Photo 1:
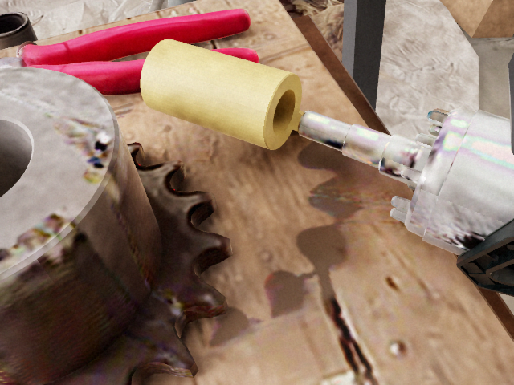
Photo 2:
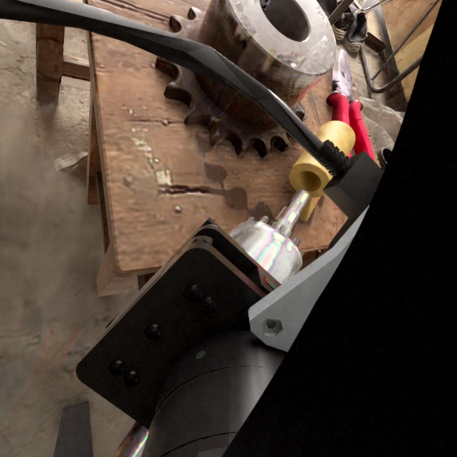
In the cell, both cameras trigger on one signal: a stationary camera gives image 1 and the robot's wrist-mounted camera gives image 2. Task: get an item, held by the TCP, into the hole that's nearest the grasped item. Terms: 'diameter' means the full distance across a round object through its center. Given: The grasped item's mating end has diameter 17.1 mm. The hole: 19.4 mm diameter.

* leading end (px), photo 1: (302, 122)
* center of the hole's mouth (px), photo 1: (284, 112)
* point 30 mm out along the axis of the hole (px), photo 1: (352, 133)
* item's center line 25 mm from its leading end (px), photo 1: (357, 142)
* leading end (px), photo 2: (303, 194)
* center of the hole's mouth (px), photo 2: (308, 181)
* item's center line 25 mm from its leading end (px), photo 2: (288, 216)
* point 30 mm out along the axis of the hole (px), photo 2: (292, 207)
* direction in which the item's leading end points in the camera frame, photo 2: [0.55, -0.71, 0.44]
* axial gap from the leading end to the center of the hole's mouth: 5.7 mm
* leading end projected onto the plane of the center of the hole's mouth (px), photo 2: (306, 189)
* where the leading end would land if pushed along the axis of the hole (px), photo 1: (290, 118)

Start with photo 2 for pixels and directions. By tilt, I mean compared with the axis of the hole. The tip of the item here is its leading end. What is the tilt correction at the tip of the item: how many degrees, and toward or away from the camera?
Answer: 3° away from the camera

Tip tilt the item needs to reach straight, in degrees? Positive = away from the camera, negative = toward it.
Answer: +3°

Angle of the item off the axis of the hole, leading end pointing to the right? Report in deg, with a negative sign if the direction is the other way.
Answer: 1

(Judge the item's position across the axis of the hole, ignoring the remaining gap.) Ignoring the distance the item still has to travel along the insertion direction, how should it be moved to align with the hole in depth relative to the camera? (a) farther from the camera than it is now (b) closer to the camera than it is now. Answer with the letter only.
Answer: b

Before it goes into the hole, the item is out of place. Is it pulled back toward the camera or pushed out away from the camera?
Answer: Pushed out
